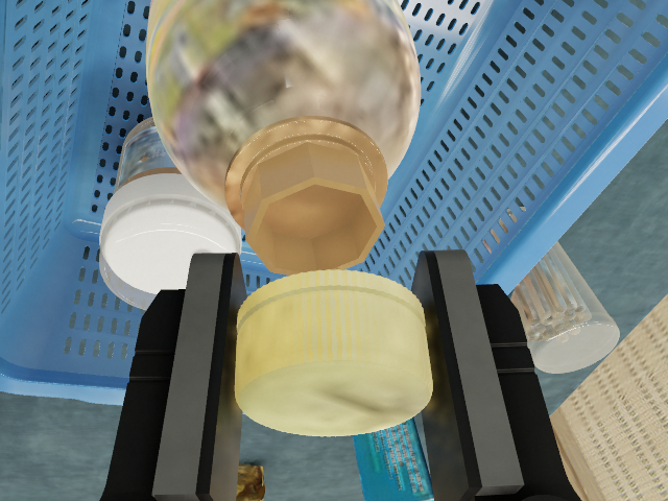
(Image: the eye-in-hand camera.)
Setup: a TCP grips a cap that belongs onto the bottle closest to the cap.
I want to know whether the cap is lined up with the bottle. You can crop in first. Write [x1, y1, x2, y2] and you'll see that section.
[180, 150, 520, 490]
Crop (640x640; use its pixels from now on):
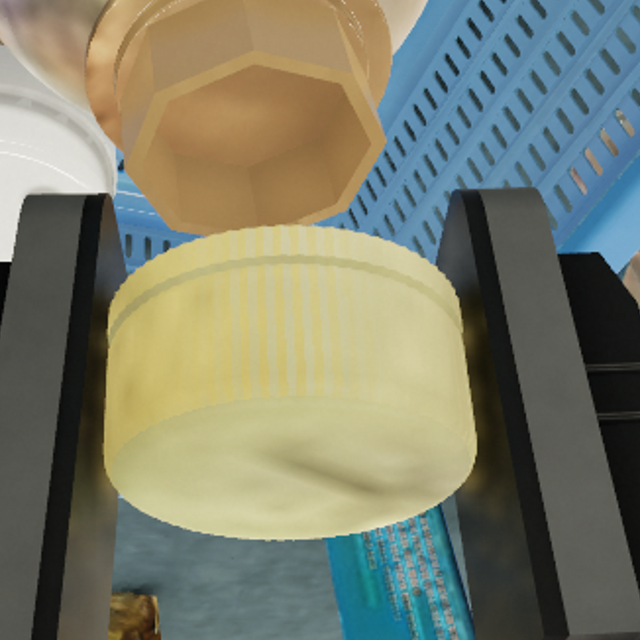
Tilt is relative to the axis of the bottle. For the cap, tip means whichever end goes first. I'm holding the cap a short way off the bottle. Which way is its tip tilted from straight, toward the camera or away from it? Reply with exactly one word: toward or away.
toward
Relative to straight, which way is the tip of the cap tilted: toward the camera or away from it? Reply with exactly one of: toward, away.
toward
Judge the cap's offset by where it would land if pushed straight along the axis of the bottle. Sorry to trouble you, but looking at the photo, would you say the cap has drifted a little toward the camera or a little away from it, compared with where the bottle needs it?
away
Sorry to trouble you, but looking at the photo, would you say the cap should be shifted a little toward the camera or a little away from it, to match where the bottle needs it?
toward
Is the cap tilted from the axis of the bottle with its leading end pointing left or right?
right
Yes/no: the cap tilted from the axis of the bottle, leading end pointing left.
no
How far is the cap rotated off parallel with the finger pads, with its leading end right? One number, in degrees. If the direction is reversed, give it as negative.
0
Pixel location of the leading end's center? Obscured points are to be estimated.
[284, 324]
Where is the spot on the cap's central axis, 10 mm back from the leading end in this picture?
[287, 431]
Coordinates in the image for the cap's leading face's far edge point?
[302, 401]
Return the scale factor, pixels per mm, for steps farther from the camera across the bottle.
7.6
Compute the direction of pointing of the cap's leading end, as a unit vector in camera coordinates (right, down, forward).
[-0.03, -0.80, 0.60]
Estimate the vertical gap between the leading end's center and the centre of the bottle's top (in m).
0.017
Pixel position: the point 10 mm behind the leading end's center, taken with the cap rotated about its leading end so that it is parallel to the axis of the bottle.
[303, 422]
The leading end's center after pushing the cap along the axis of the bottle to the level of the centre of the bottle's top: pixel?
[259, 189]
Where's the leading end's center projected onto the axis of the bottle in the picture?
[284, 291]
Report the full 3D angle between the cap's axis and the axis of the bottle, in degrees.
10
